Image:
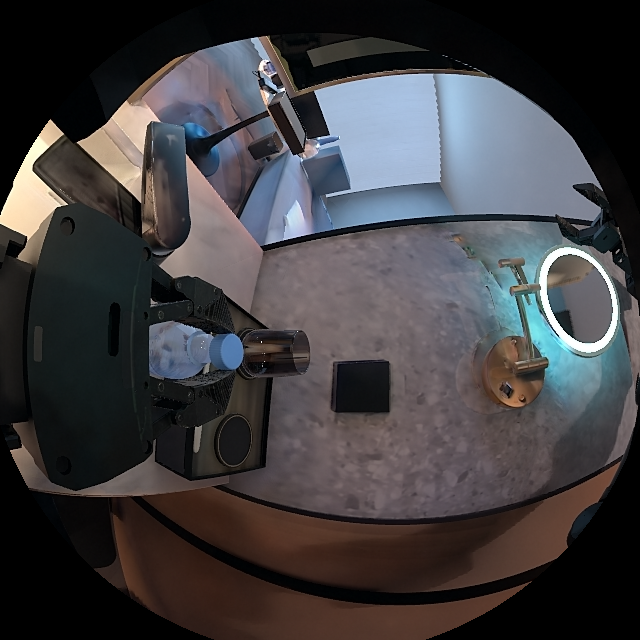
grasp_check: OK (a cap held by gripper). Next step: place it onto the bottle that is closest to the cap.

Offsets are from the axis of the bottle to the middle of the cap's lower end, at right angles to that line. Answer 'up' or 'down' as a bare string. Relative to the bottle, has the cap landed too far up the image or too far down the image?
down
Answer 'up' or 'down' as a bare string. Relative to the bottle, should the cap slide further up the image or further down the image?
up
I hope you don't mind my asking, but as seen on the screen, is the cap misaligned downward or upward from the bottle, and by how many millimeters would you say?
Downward, 3.2 mm
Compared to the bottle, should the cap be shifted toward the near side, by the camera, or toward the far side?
Toward the near side, 5.2 mm.
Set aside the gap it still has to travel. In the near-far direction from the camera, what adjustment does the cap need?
Move it nearer the camera.
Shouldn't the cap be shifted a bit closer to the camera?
Yes
